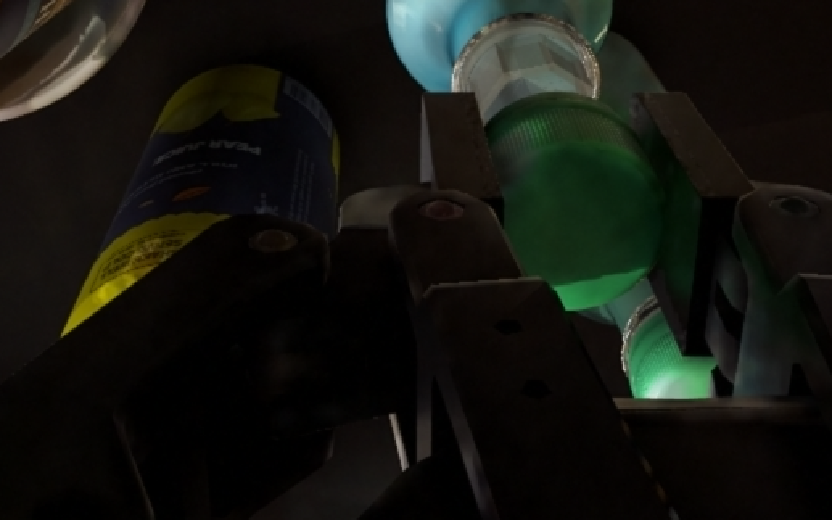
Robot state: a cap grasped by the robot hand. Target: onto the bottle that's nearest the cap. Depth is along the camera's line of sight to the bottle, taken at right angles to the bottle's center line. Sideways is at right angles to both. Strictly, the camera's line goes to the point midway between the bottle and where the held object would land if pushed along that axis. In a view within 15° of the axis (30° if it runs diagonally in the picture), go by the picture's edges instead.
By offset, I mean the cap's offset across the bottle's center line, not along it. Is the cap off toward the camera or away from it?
toward
